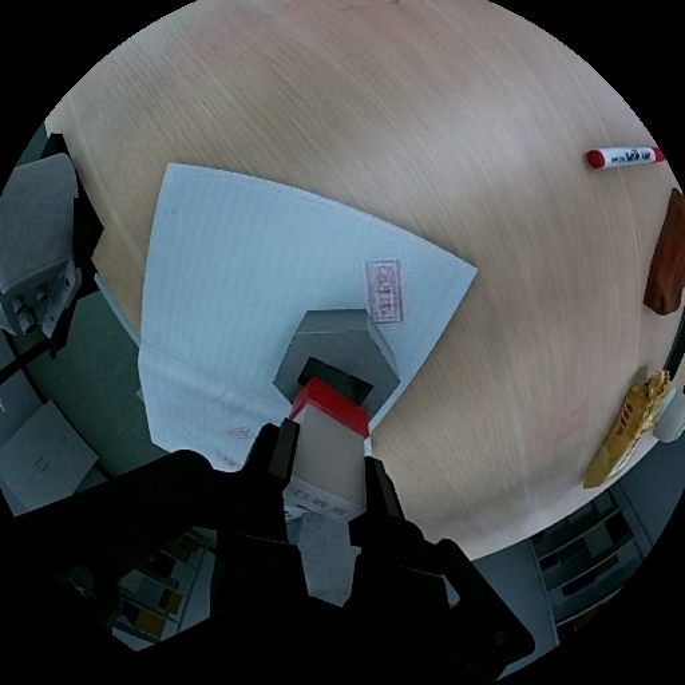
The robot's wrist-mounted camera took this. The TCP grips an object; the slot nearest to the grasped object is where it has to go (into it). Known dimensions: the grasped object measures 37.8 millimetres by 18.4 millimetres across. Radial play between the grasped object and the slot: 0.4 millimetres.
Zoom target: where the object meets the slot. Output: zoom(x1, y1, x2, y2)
zoom(220, 250, 490, 520)
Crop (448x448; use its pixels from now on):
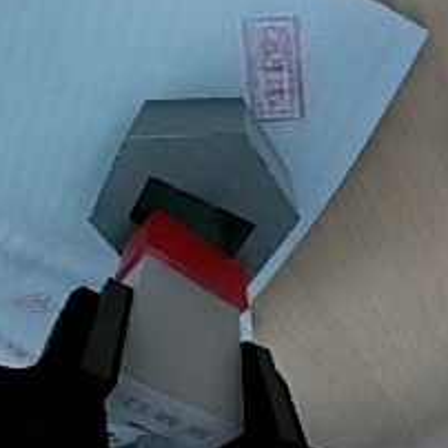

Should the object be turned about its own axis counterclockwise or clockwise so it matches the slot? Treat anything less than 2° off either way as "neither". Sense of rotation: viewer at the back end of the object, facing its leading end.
counterclockwise

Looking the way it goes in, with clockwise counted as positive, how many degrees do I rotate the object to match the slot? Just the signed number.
-11

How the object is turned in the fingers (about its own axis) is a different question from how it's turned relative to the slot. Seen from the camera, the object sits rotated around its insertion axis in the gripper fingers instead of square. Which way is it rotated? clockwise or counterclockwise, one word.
clockwise

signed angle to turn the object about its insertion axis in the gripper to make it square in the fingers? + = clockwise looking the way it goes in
-7°

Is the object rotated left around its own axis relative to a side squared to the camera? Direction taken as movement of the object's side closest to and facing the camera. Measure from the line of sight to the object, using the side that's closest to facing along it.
no

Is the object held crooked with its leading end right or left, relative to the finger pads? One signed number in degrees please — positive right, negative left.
0

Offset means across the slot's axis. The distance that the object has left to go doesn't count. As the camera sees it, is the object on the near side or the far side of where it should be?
the far side

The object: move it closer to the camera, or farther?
Closer

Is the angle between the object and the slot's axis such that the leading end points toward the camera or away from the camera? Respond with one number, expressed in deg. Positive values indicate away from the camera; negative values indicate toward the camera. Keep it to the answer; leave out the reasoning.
5

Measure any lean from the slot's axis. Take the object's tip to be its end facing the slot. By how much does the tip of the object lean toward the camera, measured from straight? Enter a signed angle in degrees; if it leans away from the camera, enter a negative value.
-5°
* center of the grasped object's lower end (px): (186, 257)
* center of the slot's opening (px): (191, 222)
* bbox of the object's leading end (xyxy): [125, 207, 246, 299]
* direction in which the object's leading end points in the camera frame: [0.03, -0.36, 0.93]
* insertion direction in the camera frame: [0.06, -0.44, 0.90]
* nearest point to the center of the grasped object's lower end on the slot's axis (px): (190, 228)
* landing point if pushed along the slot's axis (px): (187, 251)
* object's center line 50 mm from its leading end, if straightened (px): (168, 380)
